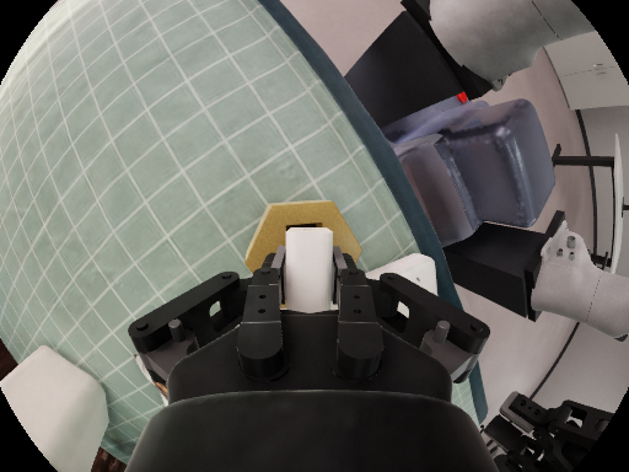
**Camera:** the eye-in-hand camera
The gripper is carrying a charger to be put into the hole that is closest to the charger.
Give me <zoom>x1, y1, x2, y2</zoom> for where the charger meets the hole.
<zoom>260, 190, 390, 320</zoom>
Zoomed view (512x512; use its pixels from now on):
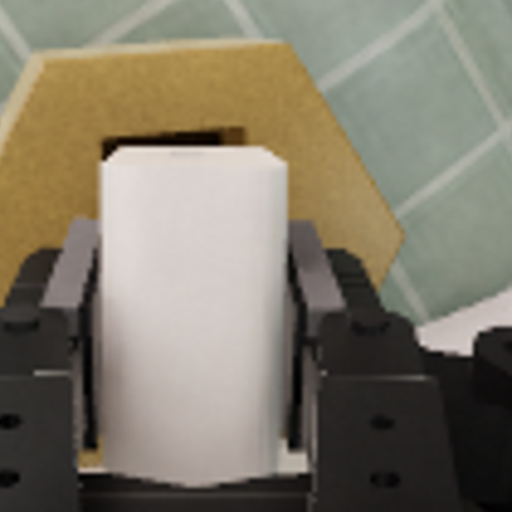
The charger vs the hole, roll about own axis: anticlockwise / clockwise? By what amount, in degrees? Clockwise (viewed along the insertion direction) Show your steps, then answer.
Across its leading end, its midline runs from (133, 277) to (252, 278)
Matched to the hole, that would run from (133, 282) to (251, 274)
So it's rolled about 4° clockwise
Final answer: clockwise, 4°
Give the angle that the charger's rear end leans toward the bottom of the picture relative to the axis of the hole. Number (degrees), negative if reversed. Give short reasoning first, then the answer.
Leading end at (192, 278)
50 mm back along its center line: (192, 349)
If it were straight, that would be at (268, 375)
The difference has a component of 28.9 px toward the top of the picture
At about 6.85 px/mm, that's 28.9 / 6.85 = 4.2 mm
Its rear end leans asin(4.2 / 50) = 5° that way, so its leading end points toward the bottom of the picture
Final answer: -5
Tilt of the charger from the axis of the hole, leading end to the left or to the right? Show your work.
Leading end at (192, 278)
50 mm back along its center line: (192, 349)
If it were straight, that would be at (268, 375)
The difference has a component of 74.4 px to the left
At about 7.18 px/mm, that's 74.4 / 7.18 = 10.4 mm
Its rear end leans asin(10.4 / 50) = 12° that way, so its leading end points to the right
Final answer: right
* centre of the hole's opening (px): (182, 264)
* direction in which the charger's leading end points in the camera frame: [-0.02, -0.09, 1.00]
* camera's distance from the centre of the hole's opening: 18.7 cm
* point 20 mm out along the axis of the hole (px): (204, 292)
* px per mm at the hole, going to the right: 5.0
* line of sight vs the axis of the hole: 19°
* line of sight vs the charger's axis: 11°
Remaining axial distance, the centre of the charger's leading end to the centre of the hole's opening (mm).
Unclear from this far: about 0 to 20 mm. A closer look would help.
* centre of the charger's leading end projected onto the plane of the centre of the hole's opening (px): (182, 265)
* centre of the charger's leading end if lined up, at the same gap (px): (192, 277)
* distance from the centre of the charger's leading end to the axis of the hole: 0.3 mm
